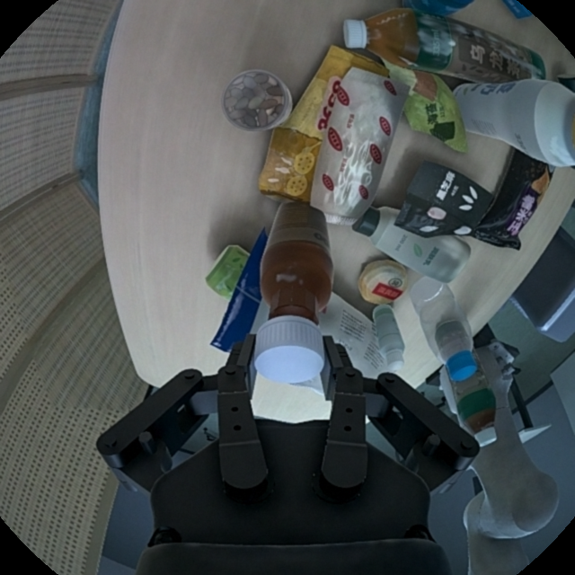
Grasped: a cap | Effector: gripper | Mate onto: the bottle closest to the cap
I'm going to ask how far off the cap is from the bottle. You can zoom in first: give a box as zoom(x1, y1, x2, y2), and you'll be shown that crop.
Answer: zoom(240, 270, 350, 380)
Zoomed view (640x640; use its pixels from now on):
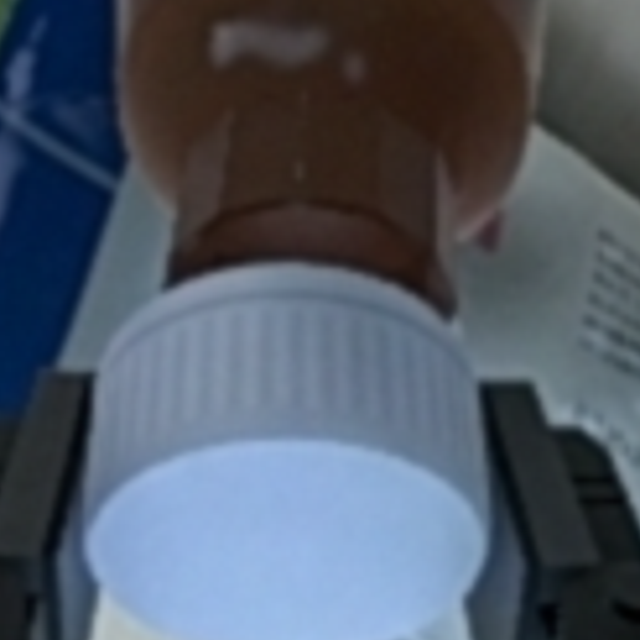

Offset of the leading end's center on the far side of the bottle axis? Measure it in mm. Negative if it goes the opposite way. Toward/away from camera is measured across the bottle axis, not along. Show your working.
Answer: Leading end at [286, 390], bottle at [307, 306]
Gap along the axis ≈ 14.9 mm
Pushed straight on, it lands at [296, 285]
Its miss has a component of 19.7 px closer to the camera
Scale that way ≈ 6.3 px/mm
Offset = 19.7 / 6.3 = 3.1 mm
Answer: -3.1
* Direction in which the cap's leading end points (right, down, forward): [0.00, -0.62, 0.78]
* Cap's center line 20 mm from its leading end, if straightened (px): [270, 553]
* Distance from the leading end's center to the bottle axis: 3.4 mm
